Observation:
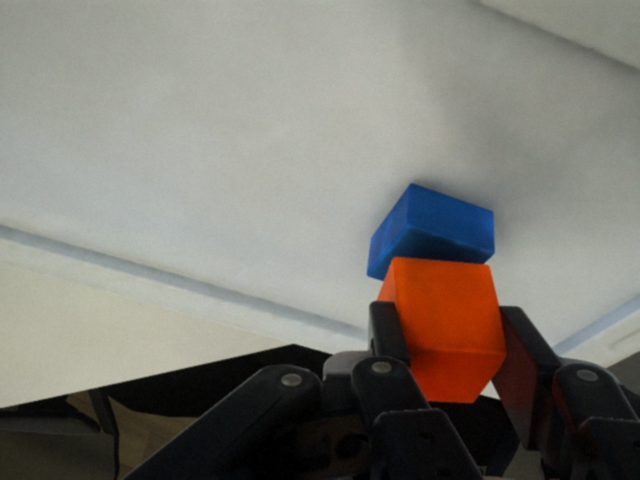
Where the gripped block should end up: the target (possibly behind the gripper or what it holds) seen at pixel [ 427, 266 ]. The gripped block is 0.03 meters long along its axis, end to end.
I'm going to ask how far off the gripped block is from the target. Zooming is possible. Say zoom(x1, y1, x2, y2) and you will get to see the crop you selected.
zoom(310, 170, 550, 410)
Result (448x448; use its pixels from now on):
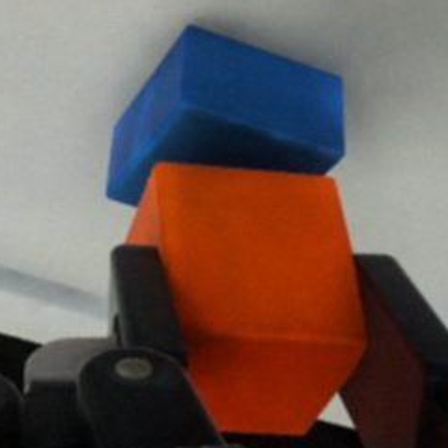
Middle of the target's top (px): (219, 180)
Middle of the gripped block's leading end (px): (219, 222)
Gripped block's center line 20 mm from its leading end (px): (235, 329)
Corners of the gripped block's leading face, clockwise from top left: (154, 158), (336, 174), (276, 278), (113, 265)
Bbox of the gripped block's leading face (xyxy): [113, 158, 336, 278]
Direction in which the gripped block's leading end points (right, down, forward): [-0.01, -0.76, 0.65]
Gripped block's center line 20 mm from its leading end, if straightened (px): (215, 333)
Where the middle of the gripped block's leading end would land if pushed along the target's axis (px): (221, 170)

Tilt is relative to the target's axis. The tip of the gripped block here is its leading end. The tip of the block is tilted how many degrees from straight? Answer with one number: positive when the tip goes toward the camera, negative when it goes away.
-4°

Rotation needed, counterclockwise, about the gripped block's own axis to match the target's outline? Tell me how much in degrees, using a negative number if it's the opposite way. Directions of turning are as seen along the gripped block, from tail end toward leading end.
-11

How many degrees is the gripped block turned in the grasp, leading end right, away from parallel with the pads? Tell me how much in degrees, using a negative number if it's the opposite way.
-3

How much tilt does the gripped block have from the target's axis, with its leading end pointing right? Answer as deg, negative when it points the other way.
-9

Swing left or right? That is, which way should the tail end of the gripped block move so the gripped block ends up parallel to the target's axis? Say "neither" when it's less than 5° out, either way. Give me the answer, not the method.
Left

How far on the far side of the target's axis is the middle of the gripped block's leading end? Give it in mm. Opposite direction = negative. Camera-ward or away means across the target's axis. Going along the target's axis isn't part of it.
-3.3

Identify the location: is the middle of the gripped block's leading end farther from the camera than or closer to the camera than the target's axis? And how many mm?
3.3 mm closer

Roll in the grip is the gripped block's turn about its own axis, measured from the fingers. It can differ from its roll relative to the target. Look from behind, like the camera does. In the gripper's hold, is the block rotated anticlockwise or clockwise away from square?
It's rotated clockwise by 8 degrees.

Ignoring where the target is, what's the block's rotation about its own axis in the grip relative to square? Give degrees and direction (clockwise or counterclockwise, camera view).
8° clockwise
